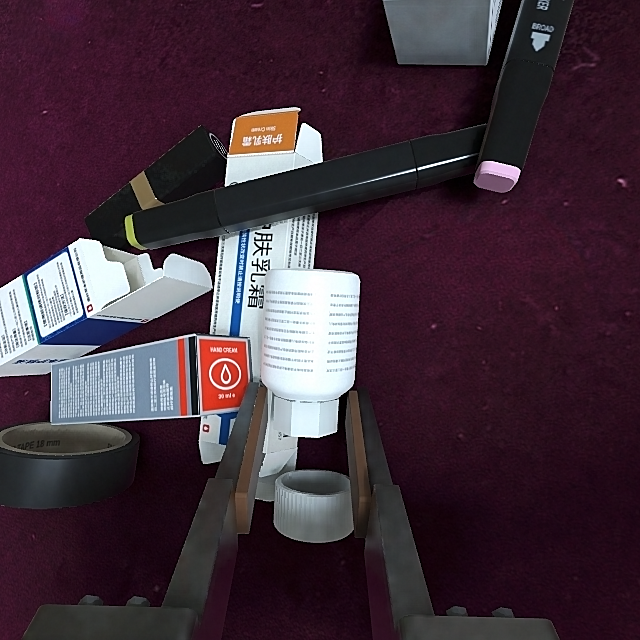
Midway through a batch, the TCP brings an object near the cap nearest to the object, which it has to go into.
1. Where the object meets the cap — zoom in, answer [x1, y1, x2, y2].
[140, 200, 500, 560]
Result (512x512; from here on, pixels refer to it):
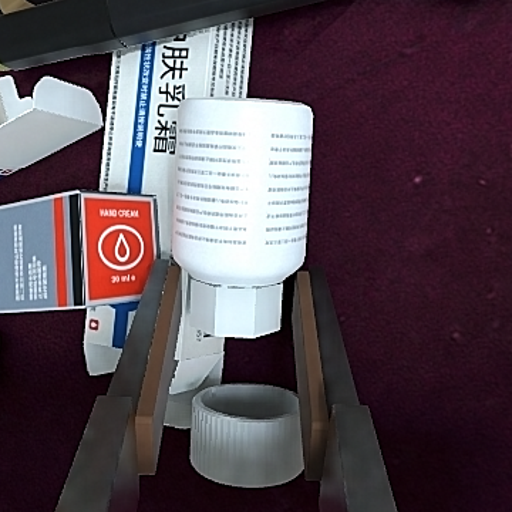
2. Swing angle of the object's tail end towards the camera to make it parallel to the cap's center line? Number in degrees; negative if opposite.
-7
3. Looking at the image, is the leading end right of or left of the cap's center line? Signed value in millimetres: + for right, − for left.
-5
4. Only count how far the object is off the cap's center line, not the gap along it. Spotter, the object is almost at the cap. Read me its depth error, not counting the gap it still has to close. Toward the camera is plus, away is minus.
+2 mm
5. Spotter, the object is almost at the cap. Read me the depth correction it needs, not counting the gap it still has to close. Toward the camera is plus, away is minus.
-2 mm
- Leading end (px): (235, 321)
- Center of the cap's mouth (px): (250, 399)
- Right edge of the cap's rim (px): (300, 402)
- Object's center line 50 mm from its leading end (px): (245, 123)
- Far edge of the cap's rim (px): (250, 384)
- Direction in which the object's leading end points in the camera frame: [-0.05, 1.00, 0.07]
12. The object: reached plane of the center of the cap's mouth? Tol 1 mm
No
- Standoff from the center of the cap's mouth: 20 mm
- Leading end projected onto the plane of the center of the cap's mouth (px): (231, 401)
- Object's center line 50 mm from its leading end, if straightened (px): (244, 125)
